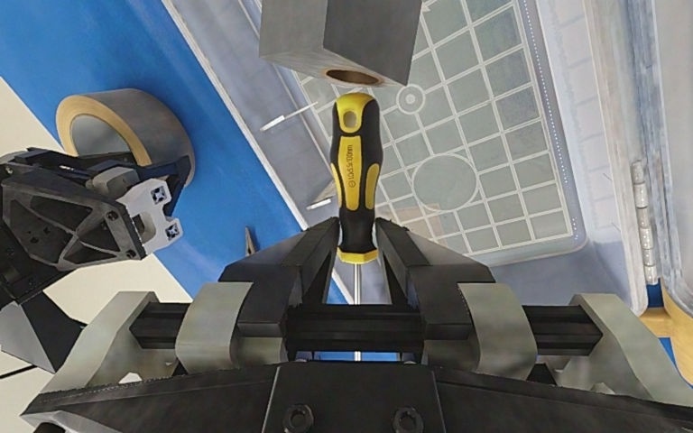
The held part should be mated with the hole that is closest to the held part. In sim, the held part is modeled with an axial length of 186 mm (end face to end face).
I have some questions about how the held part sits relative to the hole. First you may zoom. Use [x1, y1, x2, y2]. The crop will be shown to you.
[250, 60, 470, 280]
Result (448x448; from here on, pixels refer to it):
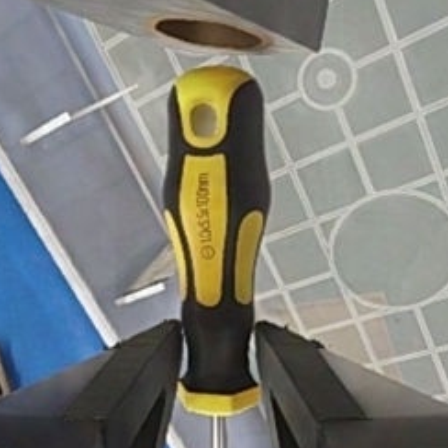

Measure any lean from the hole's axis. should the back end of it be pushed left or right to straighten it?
left

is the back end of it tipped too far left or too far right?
right

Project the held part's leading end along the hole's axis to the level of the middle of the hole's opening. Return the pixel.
[220, 36]

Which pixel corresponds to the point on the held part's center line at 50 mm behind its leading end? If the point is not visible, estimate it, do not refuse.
[216, 270]

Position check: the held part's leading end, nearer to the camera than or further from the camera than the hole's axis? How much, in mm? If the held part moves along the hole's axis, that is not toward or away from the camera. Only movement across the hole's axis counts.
Nearer, 0.6 mm

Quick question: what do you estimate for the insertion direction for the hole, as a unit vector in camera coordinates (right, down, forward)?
[0.14, -0.96, -0.24]

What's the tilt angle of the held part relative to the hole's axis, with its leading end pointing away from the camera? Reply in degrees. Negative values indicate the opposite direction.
1

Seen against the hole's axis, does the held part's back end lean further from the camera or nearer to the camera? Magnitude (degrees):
Nearer, 1°

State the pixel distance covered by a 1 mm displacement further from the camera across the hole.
0.9

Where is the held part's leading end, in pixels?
[215, 66]

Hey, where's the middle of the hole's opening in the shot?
[207, 35]

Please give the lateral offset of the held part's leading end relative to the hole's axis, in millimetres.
3.0 mm
